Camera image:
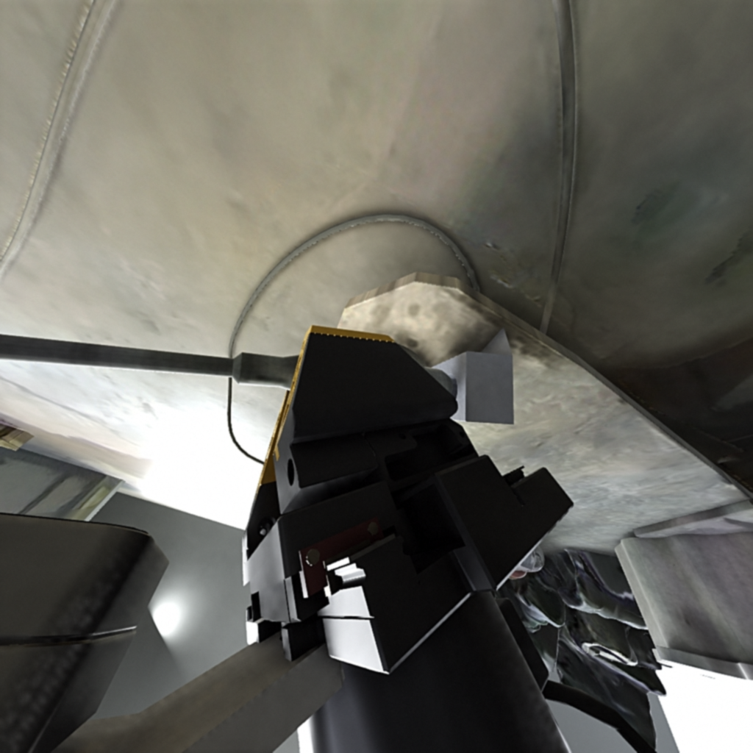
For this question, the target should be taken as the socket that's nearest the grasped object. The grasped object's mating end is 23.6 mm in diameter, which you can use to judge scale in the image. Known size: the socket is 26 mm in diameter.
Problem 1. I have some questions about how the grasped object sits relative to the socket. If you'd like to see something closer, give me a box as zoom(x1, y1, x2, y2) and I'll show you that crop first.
zoom(410, 330, 510, 430)
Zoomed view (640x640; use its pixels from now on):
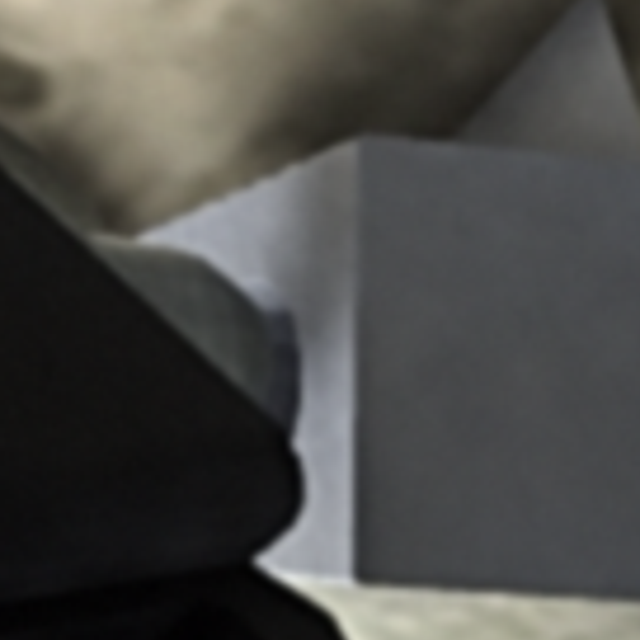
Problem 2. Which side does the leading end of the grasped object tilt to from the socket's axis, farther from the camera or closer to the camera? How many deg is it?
24 degrees farther
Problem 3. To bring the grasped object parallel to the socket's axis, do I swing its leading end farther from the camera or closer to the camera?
closer
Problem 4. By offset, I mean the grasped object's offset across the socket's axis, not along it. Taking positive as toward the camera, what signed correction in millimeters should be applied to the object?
-4.8 mm
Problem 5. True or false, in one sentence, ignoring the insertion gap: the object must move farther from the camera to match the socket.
True, it must move farther from the camera.
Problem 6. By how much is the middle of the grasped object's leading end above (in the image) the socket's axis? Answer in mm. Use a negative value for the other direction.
3.1
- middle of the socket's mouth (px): [245, 391]
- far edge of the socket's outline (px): [198, 386]
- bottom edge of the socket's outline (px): [237, 506]
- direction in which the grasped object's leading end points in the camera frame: [0.84, 0.08, 0.53]
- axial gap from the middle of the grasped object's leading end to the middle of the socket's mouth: 6.9 mm
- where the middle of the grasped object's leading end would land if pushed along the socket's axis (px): [267, 365]
